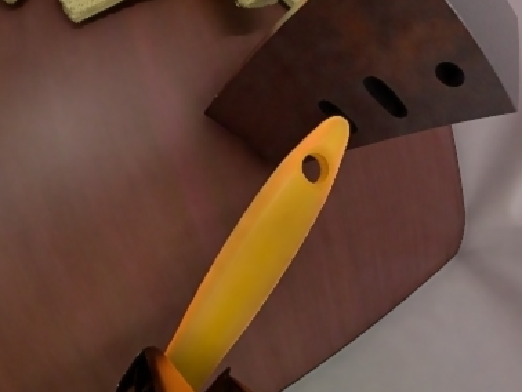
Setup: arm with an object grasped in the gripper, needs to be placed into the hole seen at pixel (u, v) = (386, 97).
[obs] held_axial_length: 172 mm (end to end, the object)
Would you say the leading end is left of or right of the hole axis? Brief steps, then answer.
Leading end at (342, 119), hole at (386, 97)
Gap along the axis ≈ 16.2 mm
Pushed straight in, it lands at (362, 82)
Its miss has a component of 28.0 px left
Scale that way ≈ 3.5 px/mm
Offset = 28.0 / 3.5 = 8.0 mm
Final answer: Left
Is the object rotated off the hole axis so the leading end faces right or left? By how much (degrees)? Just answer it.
Right, 4°
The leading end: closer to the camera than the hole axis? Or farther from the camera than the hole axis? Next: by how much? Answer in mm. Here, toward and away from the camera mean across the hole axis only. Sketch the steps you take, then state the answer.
Leading end at (342, 119), hole at (386, 97)
Gap along the axis ≈ 16.2 mm
Pushed straight in, it lands at (362, 82)
Its miss has a component of 2.4 px closer to the camera
Scale that way ≈ 2.25 px/mm
Offset = 2.4 / 2.25 = 1.1 mm
Final answer: Closer, 1.1 mm
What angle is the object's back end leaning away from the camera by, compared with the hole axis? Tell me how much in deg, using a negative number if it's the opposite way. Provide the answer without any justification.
+6
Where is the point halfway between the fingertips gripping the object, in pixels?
(180, 379)
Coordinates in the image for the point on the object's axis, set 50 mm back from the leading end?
(241, 280)
